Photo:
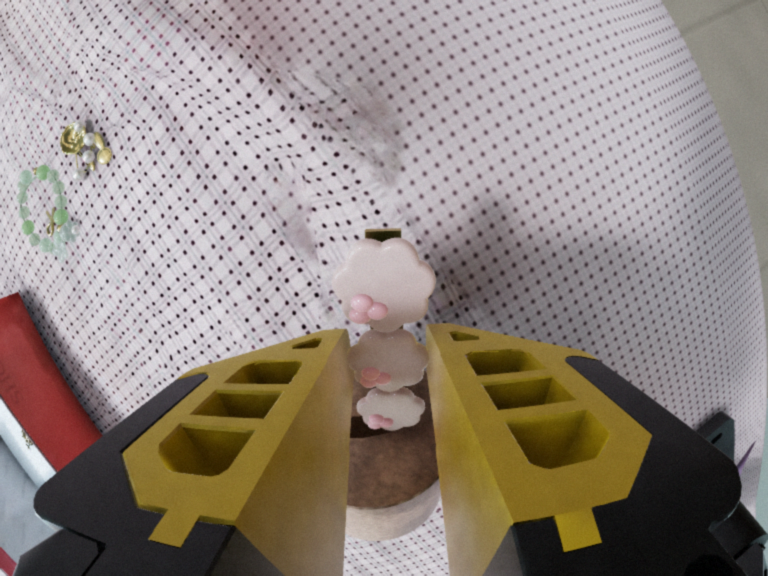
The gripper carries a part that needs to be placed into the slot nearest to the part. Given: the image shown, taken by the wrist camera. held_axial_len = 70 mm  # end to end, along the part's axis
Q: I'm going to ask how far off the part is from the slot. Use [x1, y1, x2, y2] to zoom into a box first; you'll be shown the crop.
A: [260, 280, 500, 520]
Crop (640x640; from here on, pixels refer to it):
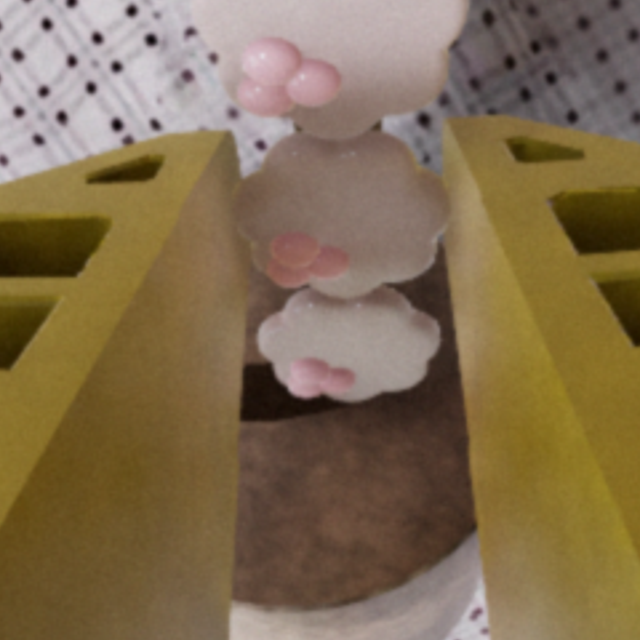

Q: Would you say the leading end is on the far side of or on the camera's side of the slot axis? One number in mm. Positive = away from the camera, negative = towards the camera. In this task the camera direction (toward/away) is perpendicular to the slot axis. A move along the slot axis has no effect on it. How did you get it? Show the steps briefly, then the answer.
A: Leading end at [352, 394], slot at [288, 382]
Gap along the axis ≈ 2.7 mm
Pushed straight in, it lands at [352, 404]
Its miss has a component of 28.2 px towards the camera
Scale that way ≈ 7.41 px/mm
Offset = 28.2 / 7.41 = 3.8 mm
Final answer: -3.8

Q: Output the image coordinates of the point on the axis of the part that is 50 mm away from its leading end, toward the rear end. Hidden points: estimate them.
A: [338, 92]

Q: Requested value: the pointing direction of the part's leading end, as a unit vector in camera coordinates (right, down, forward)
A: [0.04, 0.74, 0.67]

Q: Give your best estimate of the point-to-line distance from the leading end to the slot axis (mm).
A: 8.2 mm
